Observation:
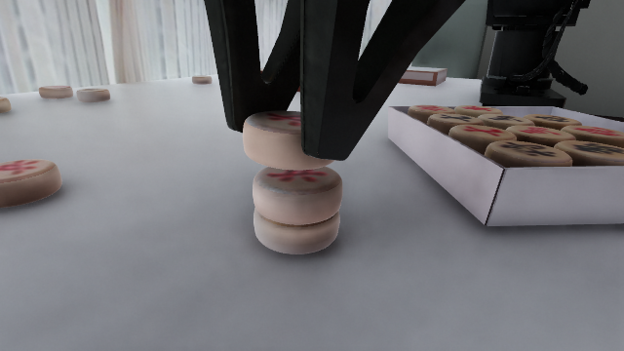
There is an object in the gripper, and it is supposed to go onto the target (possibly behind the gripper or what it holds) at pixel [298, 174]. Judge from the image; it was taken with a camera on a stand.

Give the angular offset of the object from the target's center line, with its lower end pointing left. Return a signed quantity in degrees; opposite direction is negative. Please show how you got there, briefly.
Lower end at (291, 154)
10 mm back along its center line: (293, 119)
If it were straight, that would be at (291, 119)
The difference has a component of 1.7 px right
At about 3.72 px/mm, that's 1.7 / 3.72 = 0.5 mm
Its back end leans asin(0.5 / 10) = 3° that way, so its lower end points left
Answer: 3

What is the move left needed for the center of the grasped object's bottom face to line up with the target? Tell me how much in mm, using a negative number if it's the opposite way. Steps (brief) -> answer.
Lower end at (291, 154), target at (298, 174)
Gap along the axis ≈ 6.7 mm
Pushed straight on, it lands at (291, 176)
Its miss has a component of 6.8 px left
Scale that way ≈ 3.44 px/mm
Offset = 6.8 / 3.44 = 2.0 mm
Answer: -2.0

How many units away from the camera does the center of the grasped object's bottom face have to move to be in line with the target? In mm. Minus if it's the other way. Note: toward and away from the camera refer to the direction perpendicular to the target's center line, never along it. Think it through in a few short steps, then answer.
Lower end at (291, 154), target at (298, 174)
Gap along the axis ≈ 6.7 mm
Pushed straight on, it lands at (291, 176)
Its miss has a component of 2.2 px toward the camera
Scale that way ≈ 1.29 px/mm
Offset = 2.2 / 1.29 = 1.7 mm
Answer: 1.7
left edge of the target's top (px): (254, 174)
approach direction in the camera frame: [-0.03, 0.93, 0.37]
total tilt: 3 degrees
